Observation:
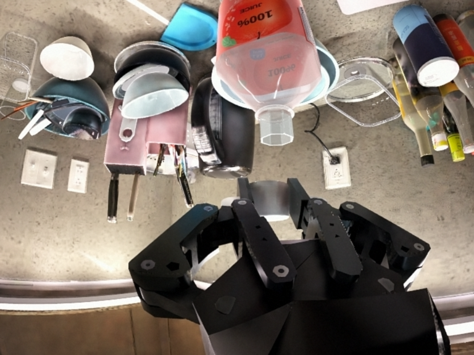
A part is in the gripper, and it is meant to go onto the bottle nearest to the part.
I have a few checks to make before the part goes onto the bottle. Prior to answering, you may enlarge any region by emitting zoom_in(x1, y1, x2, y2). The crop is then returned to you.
zoom_in(170, 80, 320, 230)
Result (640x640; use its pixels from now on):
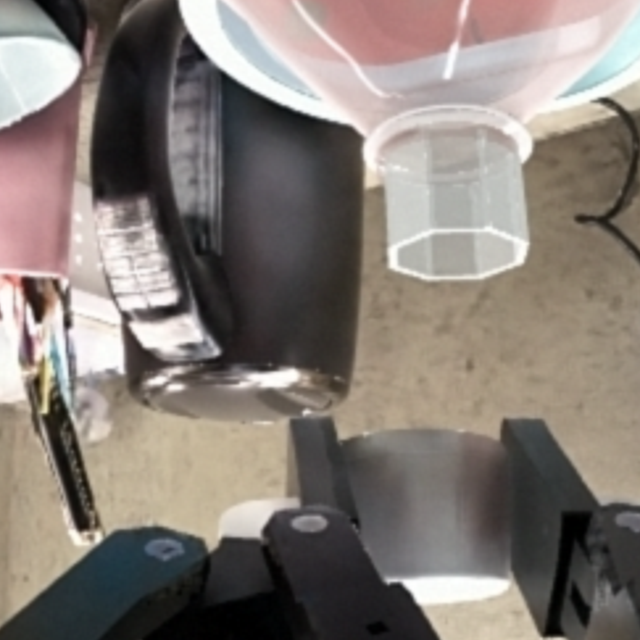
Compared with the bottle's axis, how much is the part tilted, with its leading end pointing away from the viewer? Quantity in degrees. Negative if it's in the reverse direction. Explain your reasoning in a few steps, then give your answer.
If it were straight, the part would be seen about 80° from end-on
It's seen about 75° from end-on
Its rear end leans 80 - 75 = 5° toward the viewer, so its leading end points away from the viewer
Answer: 5
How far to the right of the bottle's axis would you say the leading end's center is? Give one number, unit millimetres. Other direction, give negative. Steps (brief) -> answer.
Leading end at [412, 454], bottle at [457, 256]
Gap along the axis ≈ 37.0 mm
Pushed straight on, it lands at [404, 252]
Its miss has a component of 52.8 px to the left
Scale that way ≈ 5.5 px/mm
Offset = 52.8 / 5.5 = 9.6 mm
Answer: -9.6
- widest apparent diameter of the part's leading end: 188 px
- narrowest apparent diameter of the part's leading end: 51 px
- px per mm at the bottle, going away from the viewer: 2.0
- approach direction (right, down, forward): [-0.01, -0.98, 0.22]
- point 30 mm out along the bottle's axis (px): [466, 416]
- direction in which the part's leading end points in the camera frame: [0.00, -0.95, 0.31]
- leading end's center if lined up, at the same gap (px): [467, 456]
